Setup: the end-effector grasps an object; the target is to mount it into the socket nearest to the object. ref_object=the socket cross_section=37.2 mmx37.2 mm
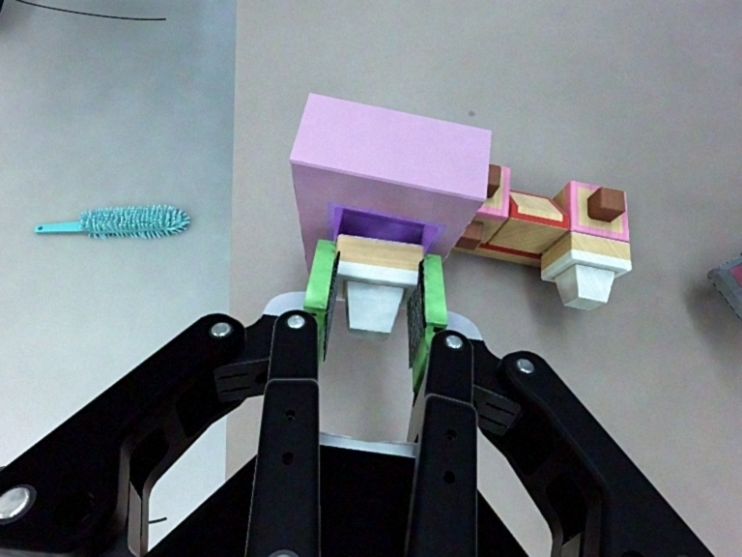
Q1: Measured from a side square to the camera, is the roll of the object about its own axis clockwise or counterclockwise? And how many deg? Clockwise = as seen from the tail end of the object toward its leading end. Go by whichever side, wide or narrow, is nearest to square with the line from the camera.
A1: Clockwise, 3 degrees
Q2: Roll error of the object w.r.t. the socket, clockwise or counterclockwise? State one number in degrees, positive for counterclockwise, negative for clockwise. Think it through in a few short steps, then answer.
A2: Across its leading end, its midline runs from [337, 250] to [416, 261]
Matched to the socket, that would run from [337, 250] to [416, 261]
So it's rolled about 0°
So: 0
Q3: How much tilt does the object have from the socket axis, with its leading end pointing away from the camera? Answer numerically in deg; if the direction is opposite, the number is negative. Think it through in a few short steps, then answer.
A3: If it were straight, the object would be seen about 65° from end-on
It's seen about 66° from end-on
Its tail end leans 66 - 65 = 1° farther from the camera, so its leading end points closer to the camera
So: -1
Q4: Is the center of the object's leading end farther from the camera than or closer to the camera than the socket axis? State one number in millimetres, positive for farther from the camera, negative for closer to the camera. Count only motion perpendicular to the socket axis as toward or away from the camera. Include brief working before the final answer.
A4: Leading end at [377, 256], socket at [380, 240]
Gap along the axis ≈ 5.3 mm
Pushed straight in, it lands at [379, 244]
Its miss has a component of 3.8 px farther from the camera
Scale that way ≈ 1.14 px/mm
Offset = 3.8 / 1.14 = 3.3 mm
So: 3.3
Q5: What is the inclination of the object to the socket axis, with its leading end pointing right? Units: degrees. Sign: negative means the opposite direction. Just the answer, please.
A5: -4
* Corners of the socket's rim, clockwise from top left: [334, 206], [439, 227], [417, 267], [333, 251]
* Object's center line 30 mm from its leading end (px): [368, 330]
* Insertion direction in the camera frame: [0.17, -0.92, 0.36]
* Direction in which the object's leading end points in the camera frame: [0.11, -0.93, 0.35]
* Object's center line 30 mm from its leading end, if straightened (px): [364, 329]
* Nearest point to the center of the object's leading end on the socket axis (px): [378, 252]
